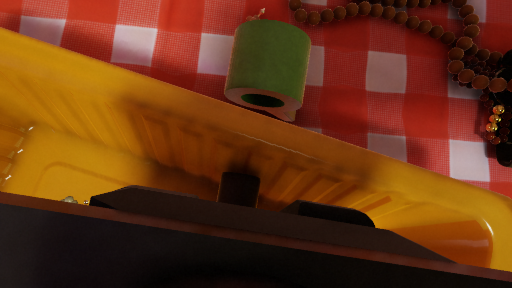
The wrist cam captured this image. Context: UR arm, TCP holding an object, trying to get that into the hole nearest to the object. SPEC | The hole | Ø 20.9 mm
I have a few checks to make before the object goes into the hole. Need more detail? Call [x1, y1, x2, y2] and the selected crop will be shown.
[150, 50, 330, 230]
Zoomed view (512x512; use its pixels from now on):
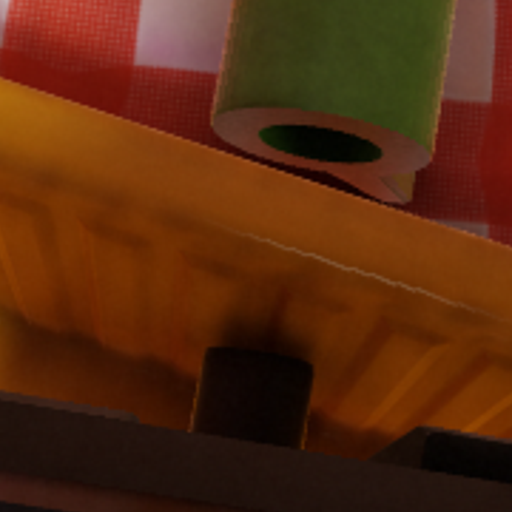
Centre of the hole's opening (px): x=320, y=145
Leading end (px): x=260, y=353
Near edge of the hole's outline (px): x=324, y=127
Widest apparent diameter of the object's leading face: 112 px
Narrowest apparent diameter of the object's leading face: 7 px
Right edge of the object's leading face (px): x=315, y=362
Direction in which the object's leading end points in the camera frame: [0.16, -0.97, 0.17]
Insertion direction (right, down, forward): [0.16, -0.98, 0.11]
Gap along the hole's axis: 3.55 cm
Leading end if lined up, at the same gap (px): x=284, y=357
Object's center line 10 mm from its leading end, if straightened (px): x=250, y=413
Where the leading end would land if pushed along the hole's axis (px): x=295, y=149
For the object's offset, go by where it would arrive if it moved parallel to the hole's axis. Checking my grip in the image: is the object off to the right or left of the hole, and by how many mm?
Left, 4.0 mm
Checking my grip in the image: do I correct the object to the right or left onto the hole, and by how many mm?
Right, 4.0 mm
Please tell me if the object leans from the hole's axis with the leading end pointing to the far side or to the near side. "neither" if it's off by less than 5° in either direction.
neither
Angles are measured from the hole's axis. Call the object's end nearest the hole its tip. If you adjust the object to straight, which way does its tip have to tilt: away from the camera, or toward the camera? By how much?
Toward the camera, 4 degrees
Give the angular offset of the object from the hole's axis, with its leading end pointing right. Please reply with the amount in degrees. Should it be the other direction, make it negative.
0
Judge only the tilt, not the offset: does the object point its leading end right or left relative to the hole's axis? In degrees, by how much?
0°
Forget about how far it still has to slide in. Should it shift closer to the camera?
Yes
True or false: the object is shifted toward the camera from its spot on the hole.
False
